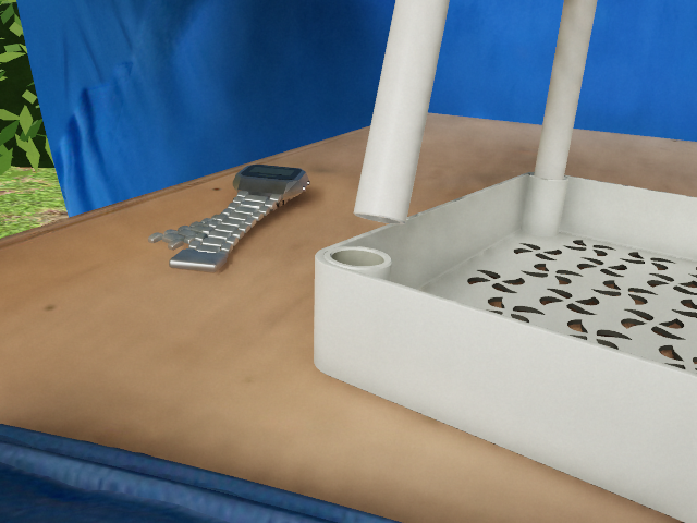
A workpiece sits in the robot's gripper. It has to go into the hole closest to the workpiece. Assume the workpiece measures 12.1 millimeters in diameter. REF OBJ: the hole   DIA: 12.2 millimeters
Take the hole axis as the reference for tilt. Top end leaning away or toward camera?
away

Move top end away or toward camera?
toward

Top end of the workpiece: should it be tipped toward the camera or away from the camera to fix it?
toward

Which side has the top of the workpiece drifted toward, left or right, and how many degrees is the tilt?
Right, 6°

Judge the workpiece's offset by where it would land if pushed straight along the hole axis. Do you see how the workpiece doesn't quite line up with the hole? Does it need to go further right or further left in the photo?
It needs to go further left.

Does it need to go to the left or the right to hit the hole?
left

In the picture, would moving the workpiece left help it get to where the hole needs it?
Yes
